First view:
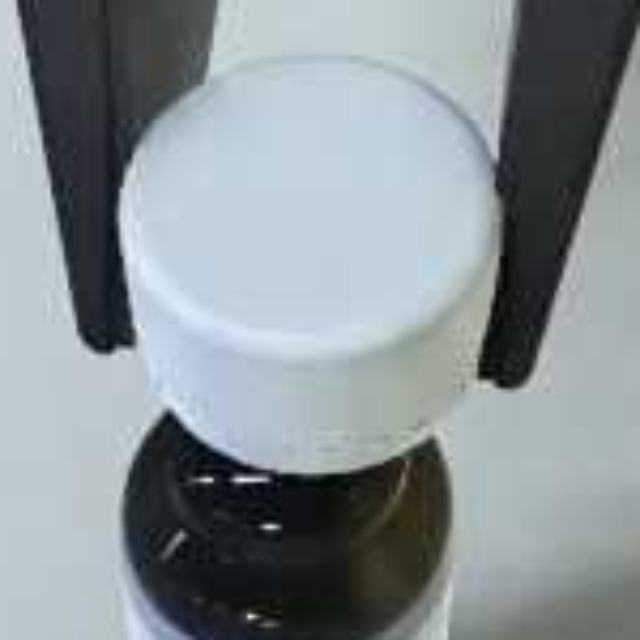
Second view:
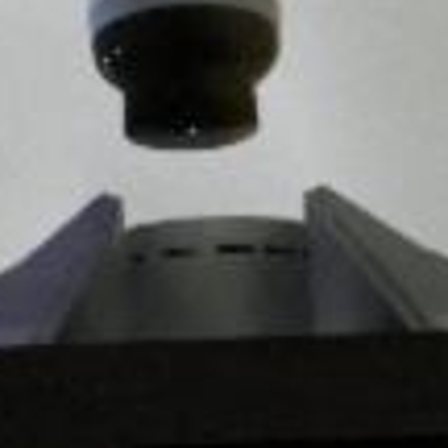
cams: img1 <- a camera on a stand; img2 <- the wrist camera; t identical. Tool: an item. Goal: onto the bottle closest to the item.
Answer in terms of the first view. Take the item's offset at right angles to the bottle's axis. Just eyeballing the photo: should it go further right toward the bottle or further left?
It should go further left.
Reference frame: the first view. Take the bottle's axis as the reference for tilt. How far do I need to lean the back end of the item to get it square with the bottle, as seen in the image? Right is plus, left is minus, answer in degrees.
2°
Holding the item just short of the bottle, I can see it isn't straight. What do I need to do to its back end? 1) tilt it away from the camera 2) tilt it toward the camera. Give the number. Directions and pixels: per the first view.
1
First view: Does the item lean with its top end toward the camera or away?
toward
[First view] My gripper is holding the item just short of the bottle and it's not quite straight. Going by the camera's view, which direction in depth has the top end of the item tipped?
Toward the camera
